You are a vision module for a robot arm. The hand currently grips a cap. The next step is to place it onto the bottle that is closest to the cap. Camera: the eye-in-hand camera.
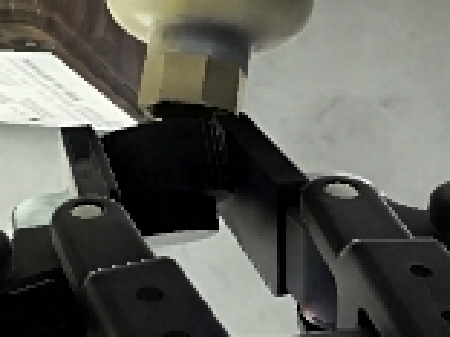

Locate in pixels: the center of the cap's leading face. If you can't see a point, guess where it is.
(155, 138)

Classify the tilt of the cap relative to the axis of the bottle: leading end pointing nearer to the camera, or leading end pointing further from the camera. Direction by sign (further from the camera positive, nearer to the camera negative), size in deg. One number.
0.8

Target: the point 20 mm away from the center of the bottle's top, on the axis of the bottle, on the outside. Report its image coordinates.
(175, 206)

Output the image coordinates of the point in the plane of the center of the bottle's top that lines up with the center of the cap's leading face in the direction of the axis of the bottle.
(160, 102)

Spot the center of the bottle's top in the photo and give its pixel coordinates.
(188, 115)

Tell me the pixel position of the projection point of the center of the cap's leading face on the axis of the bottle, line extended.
(183, 150)

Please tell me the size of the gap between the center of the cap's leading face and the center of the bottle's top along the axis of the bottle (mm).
8.0 mm

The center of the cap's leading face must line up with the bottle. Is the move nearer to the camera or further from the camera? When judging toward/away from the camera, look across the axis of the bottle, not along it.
further

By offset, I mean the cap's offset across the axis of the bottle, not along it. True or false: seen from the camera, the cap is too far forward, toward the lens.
True

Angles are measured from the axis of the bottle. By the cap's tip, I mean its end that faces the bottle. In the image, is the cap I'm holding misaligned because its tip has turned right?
No

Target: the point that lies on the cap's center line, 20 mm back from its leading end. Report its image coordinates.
(171, 236)

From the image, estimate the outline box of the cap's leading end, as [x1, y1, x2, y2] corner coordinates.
[89, 118, 222, 157]
